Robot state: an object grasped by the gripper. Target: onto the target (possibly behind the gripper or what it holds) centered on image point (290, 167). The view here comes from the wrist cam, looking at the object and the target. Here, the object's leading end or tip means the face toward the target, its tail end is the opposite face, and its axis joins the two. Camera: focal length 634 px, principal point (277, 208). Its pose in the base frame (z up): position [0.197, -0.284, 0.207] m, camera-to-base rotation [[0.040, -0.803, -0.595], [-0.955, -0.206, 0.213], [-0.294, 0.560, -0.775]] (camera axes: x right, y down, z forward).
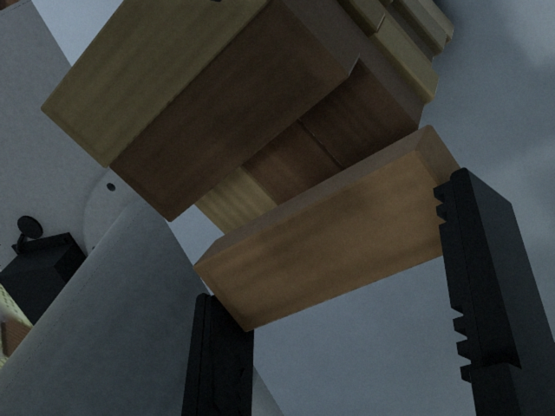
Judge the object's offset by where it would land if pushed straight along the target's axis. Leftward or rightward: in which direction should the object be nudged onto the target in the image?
Leftward
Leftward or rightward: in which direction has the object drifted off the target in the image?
Rightward
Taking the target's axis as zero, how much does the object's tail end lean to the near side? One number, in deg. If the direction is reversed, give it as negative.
+1
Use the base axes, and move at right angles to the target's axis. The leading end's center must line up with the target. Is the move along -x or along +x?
+x
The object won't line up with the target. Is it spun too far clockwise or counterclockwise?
It's spun 5° too far clockwise.
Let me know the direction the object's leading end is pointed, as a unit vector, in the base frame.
[-0.05, -0.10, -0.99]
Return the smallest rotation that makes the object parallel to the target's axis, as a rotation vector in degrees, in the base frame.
[6, -3, 0]
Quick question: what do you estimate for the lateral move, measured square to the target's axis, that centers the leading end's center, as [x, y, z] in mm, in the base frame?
[2.8, 15.8, 0.0]
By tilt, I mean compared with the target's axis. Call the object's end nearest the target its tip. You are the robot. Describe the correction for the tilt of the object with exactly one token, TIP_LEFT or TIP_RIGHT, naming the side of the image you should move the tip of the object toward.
TIP_LEFT
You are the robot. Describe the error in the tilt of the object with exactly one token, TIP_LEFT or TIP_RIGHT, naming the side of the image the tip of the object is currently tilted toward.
TIP_RIGHT
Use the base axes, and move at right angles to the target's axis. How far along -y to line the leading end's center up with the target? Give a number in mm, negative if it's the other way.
-15.8
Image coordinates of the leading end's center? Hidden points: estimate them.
(335, 225)
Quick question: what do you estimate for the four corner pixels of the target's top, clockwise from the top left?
(232, 158), (290, 111), (351, 176), (291, 217)
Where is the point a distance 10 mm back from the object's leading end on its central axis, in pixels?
(321, 249)
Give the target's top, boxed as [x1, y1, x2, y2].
[232, 111, 351, 217]
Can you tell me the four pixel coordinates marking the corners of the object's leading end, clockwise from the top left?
(215, 239), (431, 121), (489, 207), (265, 302)
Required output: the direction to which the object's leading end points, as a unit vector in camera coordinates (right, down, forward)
[0.39, -0.50, 0.77]
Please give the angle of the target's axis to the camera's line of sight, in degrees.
35
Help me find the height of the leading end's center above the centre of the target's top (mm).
16.2
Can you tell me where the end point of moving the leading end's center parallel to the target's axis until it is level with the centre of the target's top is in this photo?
(350, 188)
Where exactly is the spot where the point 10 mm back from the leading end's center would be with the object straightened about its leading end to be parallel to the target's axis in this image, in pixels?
(325, 251)
